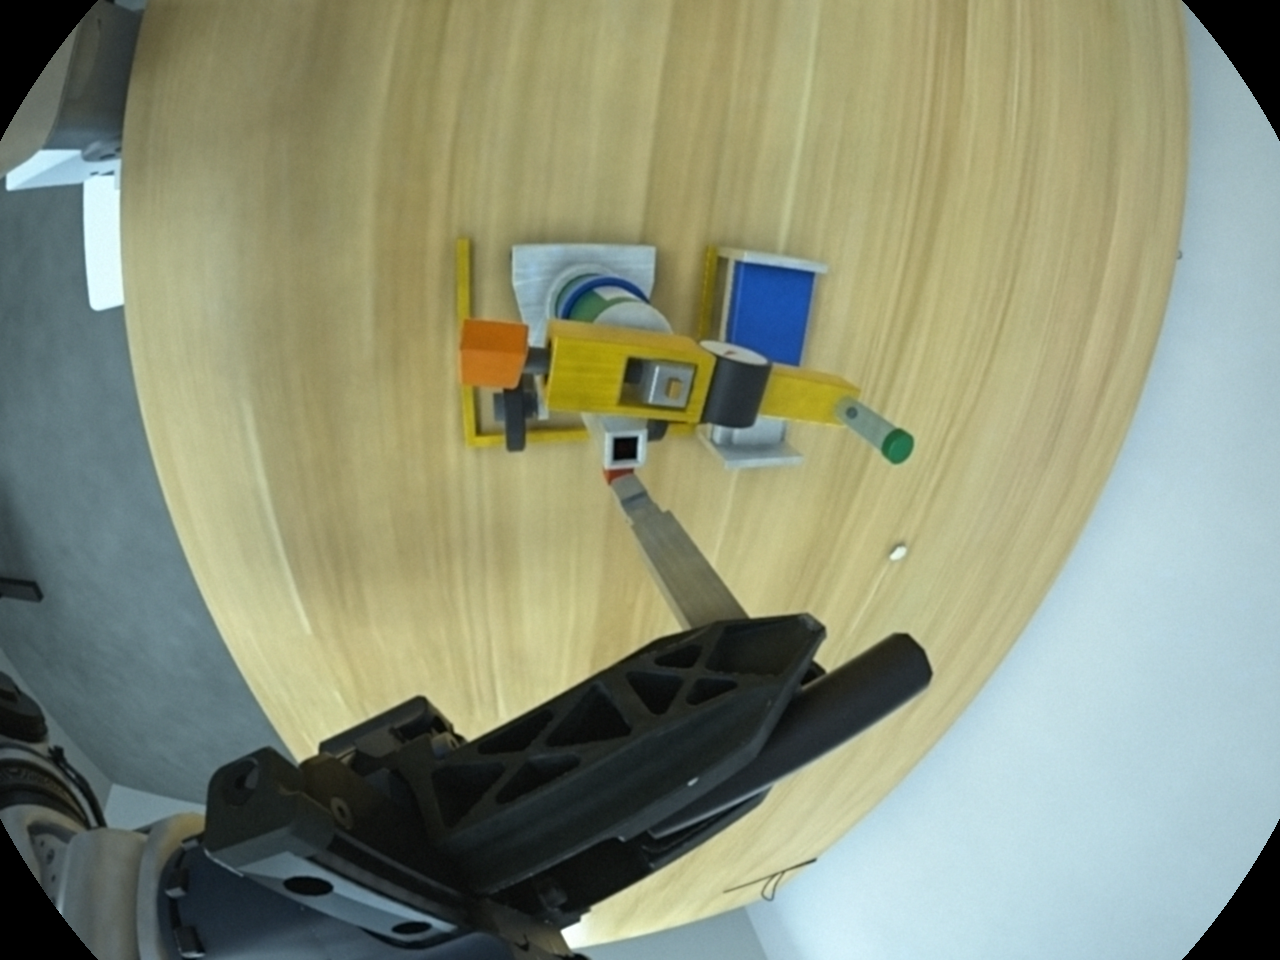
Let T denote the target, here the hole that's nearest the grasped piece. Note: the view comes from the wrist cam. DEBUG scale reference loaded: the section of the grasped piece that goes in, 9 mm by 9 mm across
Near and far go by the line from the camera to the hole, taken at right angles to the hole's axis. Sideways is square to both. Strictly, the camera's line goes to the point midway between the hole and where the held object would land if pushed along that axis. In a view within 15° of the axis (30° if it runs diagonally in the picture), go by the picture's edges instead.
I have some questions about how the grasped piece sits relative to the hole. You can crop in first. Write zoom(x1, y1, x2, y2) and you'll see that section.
zoom(560, 370, 720, 530)
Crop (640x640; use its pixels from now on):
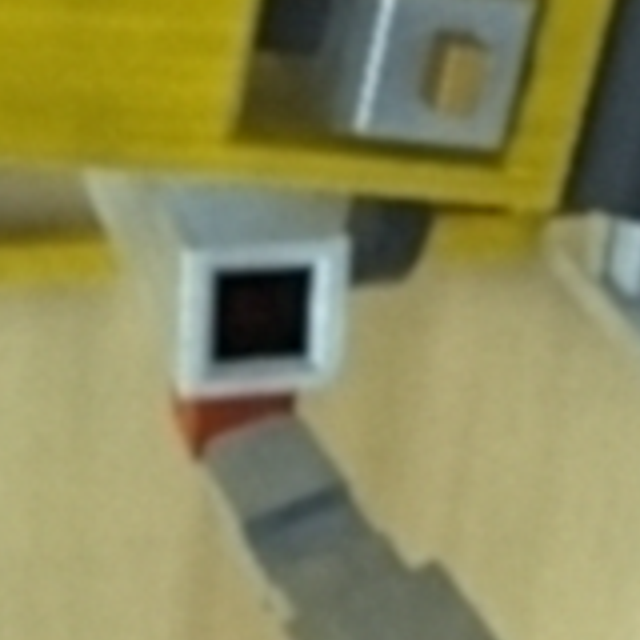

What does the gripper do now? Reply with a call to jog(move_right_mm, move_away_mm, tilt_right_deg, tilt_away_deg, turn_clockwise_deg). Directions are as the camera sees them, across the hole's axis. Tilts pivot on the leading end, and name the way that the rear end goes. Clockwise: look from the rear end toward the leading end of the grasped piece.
jog(6.7, -2.0, -4, 1, 17)
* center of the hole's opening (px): (265, 319)
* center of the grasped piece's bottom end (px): (250, 457)
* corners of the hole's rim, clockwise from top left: (211, 271), (323, 263), (317, 365), (207, 374)
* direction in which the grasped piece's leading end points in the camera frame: [-0.32, -0.45, 0.83]
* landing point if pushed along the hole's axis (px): (208, 371)
